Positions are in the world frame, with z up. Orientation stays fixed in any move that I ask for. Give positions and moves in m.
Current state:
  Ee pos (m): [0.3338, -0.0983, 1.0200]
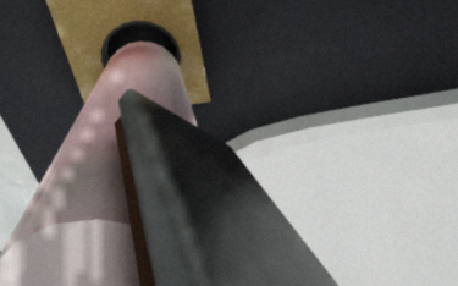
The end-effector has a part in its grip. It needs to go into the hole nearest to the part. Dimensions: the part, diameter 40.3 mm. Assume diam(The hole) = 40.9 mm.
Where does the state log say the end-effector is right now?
[0.3338, -0.0983, 1.0200]
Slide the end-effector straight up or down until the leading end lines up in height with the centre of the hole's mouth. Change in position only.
[0.0000, 0.0000, -0.0095]
